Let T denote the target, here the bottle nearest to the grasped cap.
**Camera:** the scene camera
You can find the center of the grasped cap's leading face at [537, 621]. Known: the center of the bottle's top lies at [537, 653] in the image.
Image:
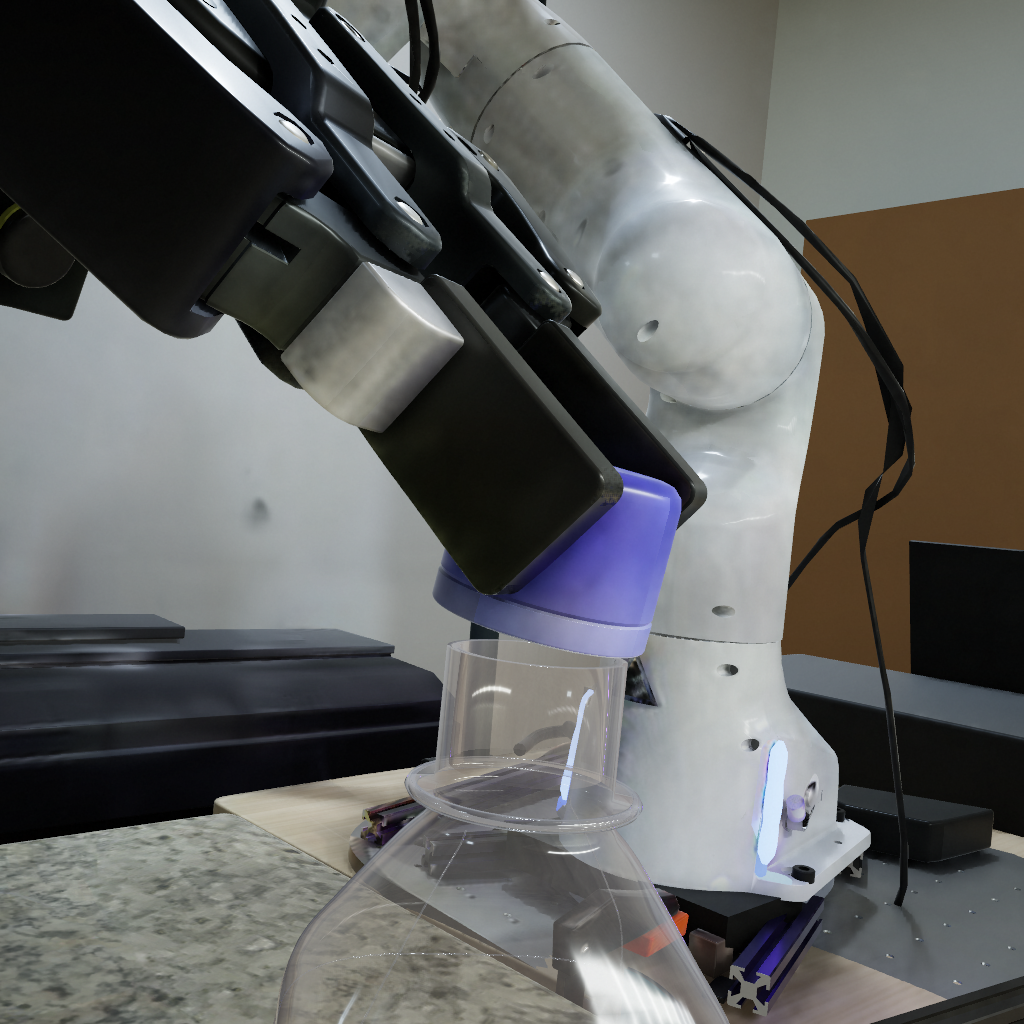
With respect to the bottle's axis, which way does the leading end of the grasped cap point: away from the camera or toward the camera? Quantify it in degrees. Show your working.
If it were straight, the grasped cap would be seen about 84° from end-on
It's seen about 79° from end-on
Its back end leans 84 - 79 = 5° toward the camera, so its leading end points away from the camera
Final answer: Away, 5°
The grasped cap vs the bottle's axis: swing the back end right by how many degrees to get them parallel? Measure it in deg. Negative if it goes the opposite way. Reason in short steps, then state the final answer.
Leading end at [537, 621]
10 mm back along its center line: [556, 553]
If it were straight, that would be at [544, 550]
The difference has a component of 11.7 px right
At about 7.17 px/mm, that's 11.7 / 7.17 = 1.6 mm
Its back end leans asin(1.6 / 10) = 9° that way, so its leading end points left
Final answer: -9
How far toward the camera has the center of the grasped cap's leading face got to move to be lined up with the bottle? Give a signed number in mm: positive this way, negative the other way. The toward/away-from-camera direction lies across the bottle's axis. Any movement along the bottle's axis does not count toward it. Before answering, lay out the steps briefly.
Leading end at [537, 621], bottle at [537, 653]
Gap along the axis ≈ 4.3 mm
Pushed straight on, it lands at [534, 652]
Its miss has a component of 0.8 px away from the camera
Scale that way ≈ 0.96 px/mm
Offset = 0.8 / 0.96 = 0.8 mm
Final answer: 0.8
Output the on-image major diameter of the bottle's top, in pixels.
182 px
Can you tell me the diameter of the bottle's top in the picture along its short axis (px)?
25 px
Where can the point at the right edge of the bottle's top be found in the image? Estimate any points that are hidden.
[628, 662]
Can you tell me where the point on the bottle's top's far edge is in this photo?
[538, 642]
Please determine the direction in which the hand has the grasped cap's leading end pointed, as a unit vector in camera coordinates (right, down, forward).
[-0.26, 0.96, 0.09]
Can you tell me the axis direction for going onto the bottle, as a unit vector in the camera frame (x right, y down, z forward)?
[-0.10, 1.00, 0.00]
